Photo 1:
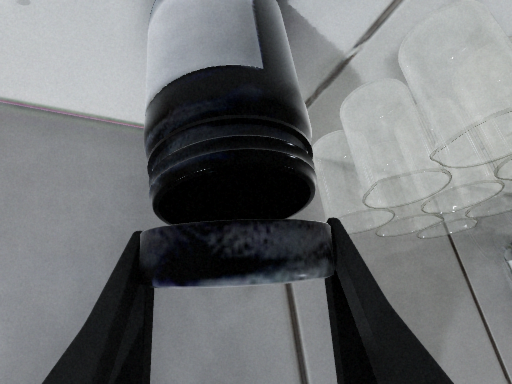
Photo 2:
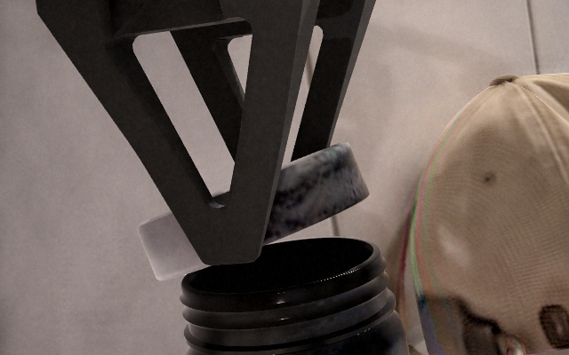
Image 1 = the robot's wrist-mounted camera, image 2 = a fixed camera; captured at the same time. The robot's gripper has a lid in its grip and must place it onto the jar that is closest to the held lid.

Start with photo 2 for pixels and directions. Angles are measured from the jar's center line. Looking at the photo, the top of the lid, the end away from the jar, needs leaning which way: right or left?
right
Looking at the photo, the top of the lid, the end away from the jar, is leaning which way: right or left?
left
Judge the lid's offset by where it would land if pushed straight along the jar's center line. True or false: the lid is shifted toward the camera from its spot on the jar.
False
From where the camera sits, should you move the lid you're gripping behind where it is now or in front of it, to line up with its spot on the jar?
In front
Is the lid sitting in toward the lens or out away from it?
out
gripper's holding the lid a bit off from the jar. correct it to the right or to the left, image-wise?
to the right
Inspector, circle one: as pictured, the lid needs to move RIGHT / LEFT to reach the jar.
Right
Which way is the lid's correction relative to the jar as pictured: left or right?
Right
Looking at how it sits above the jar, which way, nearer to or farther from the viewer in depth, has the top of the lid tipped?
Away from the viewer
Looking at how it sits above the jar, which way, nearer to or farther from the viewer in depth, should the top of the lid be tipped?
Toward the viewer
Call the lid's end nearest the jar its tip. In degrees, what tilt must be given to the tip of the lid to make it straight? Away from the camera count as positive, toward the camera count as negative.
+8°
